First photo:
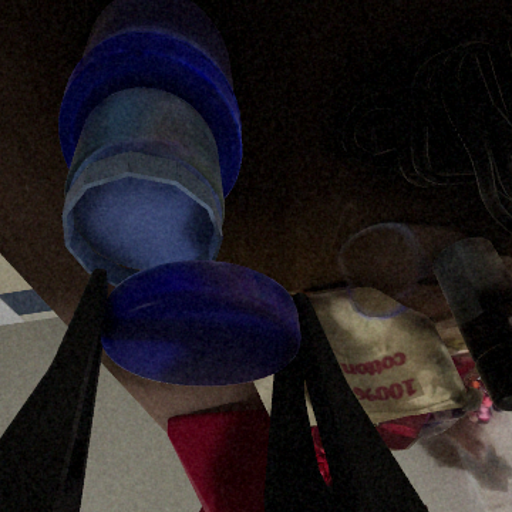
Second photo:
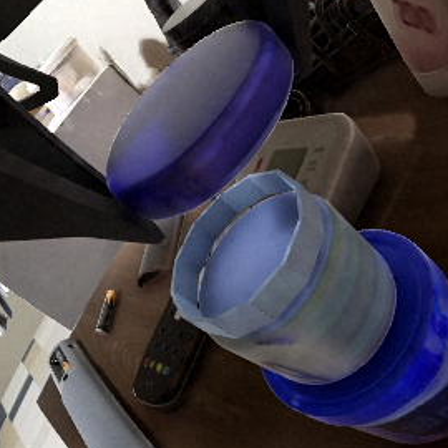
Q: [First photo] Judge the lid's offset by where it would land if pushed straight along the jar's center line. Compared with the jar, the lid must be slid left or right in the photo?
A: Left

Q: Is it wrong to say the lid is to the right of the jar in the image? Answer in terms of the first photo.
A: No

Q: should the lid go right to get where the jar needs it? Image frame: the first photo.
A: no

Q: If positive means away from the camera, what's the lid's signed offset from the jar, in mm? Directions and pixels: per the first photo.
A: +3.0 mm

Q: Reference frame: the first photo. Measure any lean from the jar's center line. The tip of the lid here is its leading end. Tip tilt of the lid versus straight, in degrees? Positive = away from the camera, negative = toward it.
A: -3.6°

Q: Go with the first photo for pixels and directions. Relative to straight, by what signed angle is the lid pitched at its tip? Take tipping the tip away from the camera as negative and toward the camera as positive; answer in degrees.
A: +3.6°
